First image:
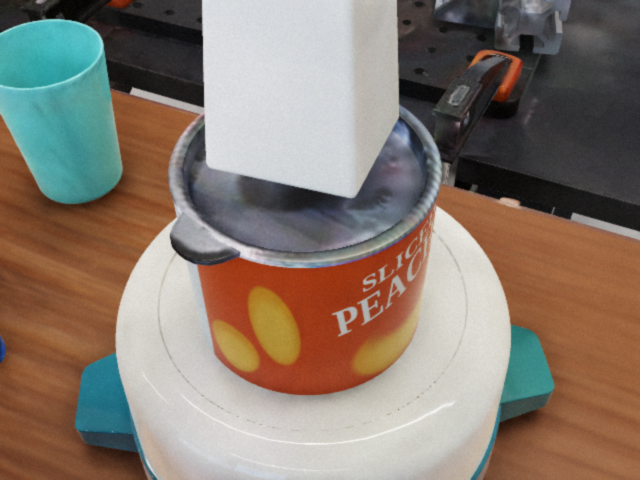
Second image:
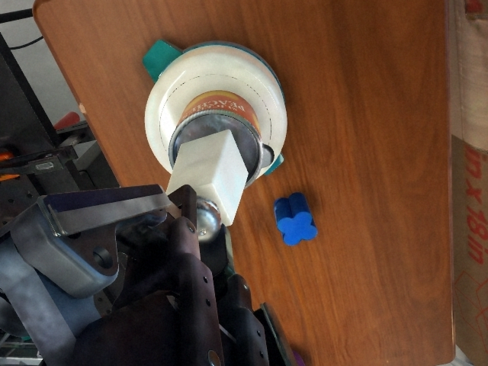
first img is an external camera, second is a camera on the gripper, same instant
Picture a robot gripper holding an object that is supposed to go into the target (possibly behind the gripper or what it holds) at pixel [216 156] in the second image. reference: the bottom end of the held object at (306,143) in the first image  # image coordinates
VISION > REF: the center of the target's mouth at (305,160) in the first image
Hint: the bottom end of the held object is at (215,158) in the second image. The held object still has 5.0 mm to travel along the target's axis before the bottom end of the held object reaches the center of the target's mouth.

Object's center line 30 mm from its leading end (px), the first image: (304,20)
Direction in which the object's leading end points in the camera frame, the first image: [0.01, 0.76, 0.65]
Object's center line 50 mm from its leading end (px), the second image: (202,202)
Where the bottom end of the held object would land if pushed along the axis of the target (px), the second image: (215,156)
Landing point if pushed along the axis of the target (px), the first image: (307,159)
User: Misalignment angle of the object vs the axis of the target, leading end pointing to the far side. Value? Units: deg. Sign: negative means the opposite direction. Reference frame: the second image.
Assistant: -5
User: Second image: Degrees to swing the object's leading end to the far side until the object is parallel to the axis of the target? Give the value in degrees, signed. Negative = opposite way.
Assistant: 5
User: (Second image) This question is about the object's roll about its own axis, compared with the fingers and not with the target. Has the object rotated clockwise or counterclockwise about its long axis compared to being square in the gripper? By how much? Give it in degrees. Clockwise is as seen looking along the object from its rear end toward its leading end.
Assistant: Clockwise, 14 degrees
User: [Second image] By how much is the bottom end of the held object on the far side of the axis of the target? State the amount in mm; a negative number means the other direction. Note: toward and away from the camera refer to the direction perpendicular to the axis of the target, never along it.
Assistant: -0.1
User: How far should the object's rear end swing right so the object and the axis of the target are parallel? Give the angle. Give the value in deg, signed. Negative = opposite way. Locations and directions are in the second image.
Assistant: 4
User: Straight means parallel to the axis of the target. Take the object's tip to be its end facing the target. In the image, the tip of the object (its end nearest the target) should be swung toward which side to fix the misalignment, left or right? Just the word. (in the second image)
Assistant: left
